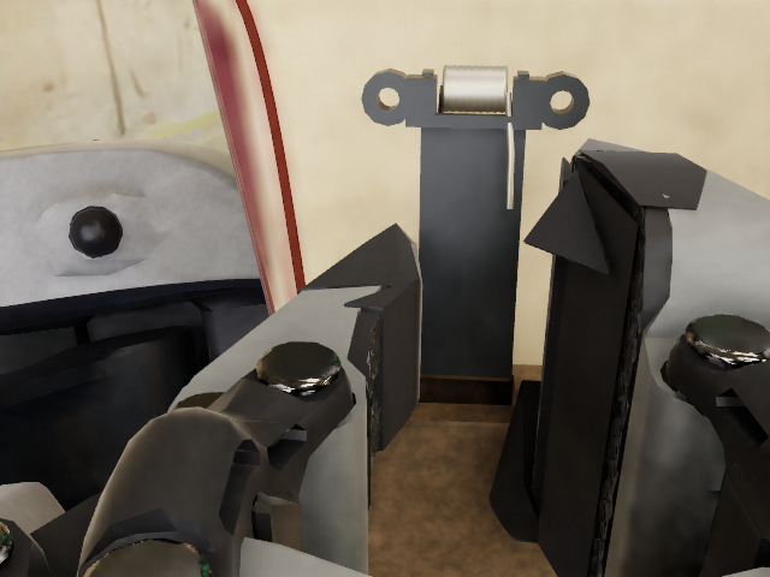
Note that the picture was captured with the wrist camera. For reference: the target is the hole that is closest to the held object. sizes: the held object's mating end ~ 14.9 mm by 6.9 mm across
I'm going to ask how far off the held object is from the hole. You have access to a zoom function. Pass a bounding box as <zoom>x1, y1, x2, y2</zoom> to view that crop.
<zoom>250, 10, 650, 410</zoom>
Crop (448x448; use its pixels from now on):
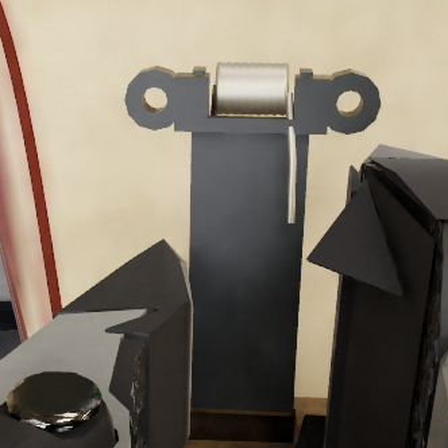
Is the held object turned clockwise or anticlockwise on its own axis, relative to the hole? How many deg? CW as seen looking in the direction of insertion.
1.3° clockwise
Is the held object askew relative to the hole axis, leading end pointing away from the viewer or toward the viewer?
toward
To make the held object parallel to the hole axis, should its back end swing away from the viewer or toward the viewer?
toward
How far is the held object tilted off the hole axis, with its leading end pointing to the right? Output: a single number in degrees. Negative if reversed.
-0.6
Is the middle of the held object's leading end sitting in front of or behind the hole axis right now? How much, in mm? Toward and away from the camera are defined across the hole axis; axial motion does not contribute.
0.2 mm in front
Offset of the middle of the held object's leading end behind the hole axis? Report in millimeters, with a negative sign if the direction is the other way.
-0.2
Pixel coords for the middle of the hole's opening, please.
(237, 423)
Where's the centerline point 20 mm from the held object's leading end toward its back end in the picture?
(244, 277)
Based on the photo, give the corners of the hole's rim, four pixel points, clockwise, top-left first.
(180, 405), (295, 408), (298, 443), (177, 439)
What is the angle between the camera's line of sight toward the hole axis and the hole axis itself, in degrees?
56.9
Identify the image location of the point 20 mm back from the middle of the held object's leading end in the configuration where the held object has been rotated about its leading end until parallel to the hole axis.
(243, 282)
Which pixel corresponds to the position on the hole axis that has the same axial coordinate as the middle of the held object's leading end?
(237, 407)
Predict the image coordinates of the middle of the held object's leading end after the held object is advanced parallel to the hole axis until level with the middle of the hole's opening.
(239, 424)
